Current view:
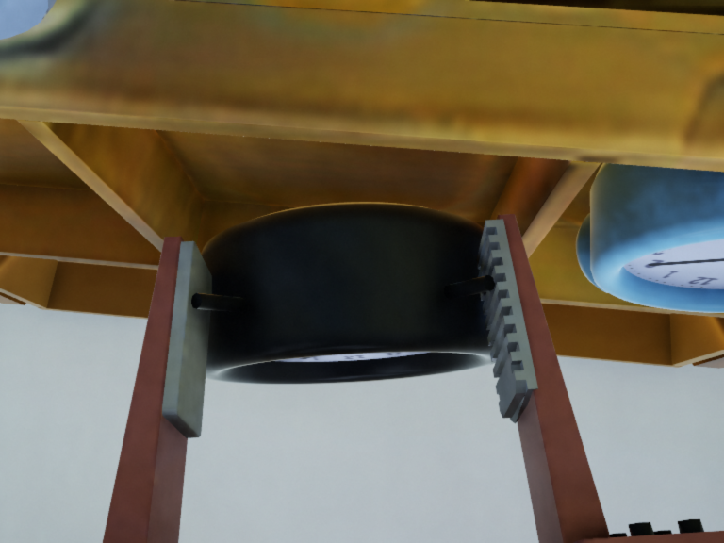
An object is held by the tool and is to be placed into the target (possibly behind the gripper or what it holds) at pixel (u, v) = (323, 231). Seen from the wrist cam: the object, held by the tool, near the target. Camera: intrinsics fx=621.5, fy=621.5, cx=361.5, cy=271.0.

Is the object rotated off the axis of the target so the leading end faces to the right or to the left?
Left

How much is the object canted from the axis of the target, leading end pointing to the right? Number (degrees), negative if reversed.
-9.0

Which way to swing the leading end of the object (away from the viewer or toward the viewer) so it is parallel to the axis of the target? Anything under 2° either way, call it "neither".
neither

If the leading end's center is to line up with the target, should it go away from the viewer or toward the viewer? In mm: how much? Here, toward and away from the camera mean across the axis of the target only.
10.3 mm away
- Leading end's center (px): (346, 245)
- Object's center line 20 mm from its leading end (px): (349, 310)
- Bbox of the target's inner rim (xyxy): [40, 120, 574, 293]
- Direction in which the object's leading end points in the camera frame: [-0.06, -0.97, 0.25]
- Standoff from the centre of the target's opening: 7.2 mm
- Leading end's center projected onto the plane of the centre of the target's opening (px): (348, 222)
